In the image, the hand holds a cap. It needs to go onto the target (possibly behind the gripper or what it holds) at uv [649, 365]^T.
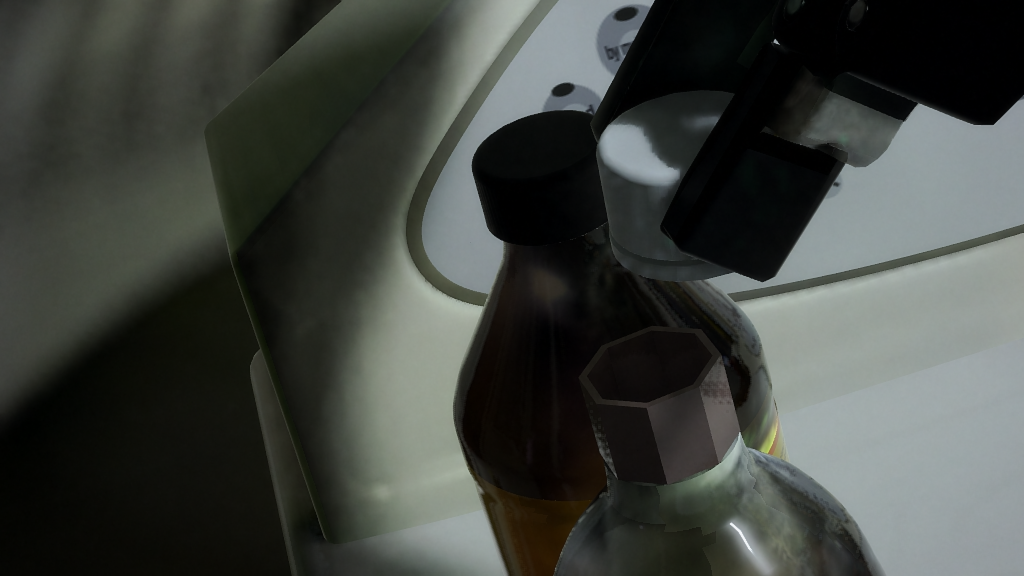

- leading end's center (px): (701, 232)
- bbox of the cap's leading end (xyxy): [612, 185, 790, 282]
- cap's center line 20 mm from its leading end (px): (682, 132)
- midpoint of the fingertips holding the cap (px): (672, 210)
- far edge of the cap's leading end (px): (688, 188)
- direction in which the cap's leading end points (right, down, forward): [0.20, 0.83, 0.52]
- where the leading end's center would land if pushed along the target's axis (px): (729, 349)

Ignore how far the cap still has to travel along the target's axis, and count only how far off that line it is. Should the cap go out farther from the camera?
Yes

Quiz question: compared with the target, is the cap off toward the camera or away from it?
Toward it

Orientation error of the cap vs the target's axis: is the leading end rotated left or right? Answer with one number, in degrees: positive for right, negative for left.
-2.7

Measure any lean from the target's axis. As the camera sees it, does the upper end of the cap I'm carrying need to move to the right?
No
